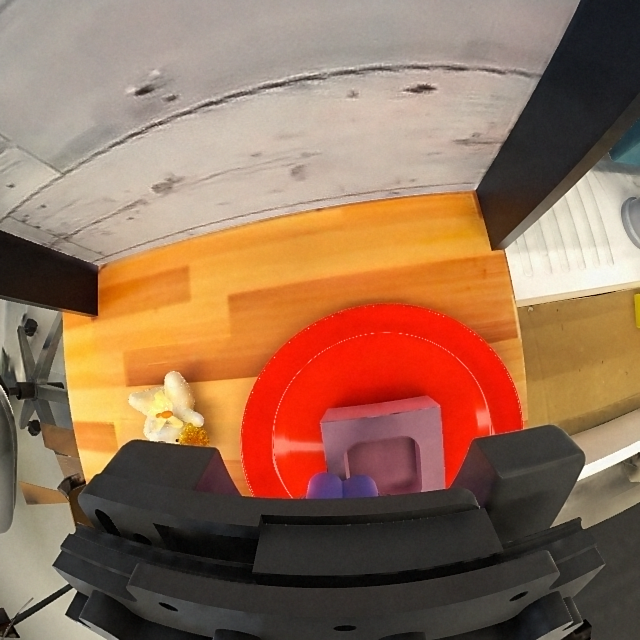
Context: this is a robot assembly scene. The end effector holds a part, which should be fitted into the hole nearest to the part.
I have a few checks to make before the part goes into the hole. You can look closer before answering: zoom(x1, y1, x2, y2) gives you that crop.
zoom(180, 330, 460, 610)
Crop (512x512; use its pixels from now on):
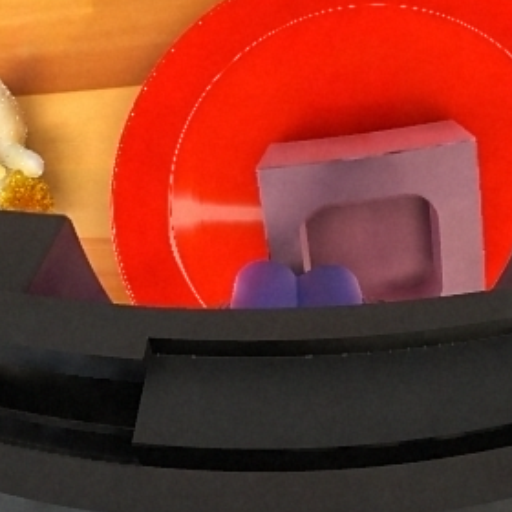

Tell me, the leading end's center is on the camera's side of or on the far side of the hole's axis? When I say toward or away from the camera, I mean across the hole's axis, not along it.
Far side

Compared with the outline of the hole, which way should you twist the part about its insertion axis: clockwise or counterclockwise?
Twist it counterclockwise.

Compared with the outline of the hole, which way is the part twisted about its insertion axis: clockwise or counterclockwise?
It's twisted clockwise.

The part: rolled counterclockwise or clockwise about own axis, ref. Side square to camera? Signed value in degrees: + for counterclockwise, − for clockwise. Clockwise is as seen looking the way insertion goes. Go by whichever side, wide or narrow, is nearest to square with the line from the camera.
-8

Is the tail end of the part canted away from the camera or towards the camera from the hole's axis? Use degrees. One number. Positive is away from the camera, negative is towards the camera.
-2

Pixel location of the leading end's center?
[293, 315]

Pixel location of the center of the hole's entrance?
[373, 262]

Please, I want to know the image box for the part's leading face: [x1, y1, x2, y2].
[228, 256, 362, 368]

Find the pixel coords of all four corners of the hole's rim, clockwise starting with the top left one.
[296, 207], [436, 188], [444, 311], [311, 327]

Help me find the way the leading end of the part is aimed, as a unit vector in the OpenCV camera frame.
[0.05, 0.11, 0.99]

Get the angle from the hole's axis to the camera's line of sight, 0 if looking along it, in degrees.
23°

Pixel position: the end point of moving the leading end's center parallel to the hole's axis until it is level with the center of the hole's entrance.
[296, 301]

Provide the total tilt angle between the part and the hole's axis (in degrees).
6°
